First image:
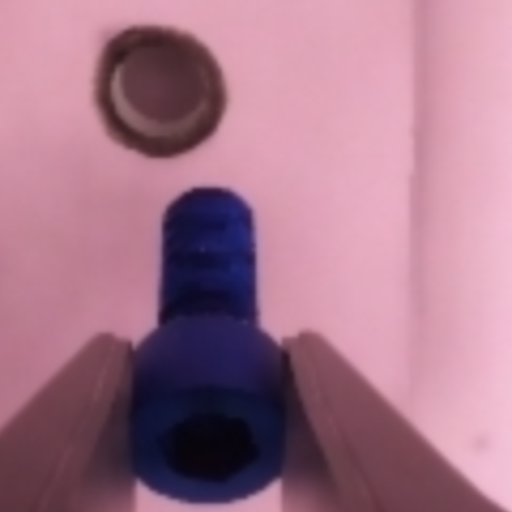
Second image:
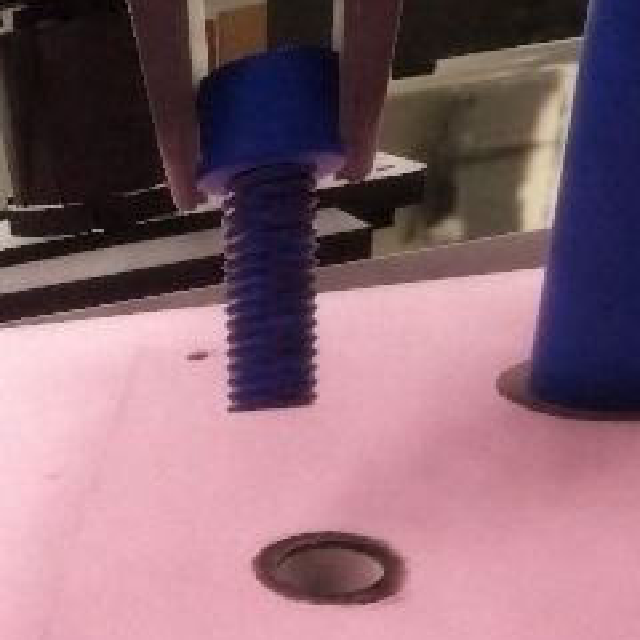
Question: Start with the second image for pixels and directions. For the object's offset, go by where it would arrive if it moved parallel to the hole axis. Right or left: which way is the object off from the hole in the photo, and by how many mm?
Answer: Left, 5 mm
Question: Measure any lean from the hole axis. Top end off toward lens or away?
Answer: away
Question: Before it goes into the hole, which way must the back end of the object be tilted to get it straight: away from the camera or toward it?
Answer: The back end must be tilted 23° toward the camera.
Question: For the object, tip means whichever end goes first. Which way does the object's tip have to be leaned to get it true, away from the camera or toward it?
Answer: Away
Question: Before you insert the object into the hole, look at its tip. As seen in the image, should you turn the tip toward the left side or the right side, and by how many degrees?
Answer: The left side, 2 degrees
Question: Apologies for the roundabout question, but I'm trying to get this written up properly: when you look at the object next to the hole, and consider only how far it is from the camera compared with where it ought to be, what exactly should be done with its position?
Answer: Move it closer to the camera
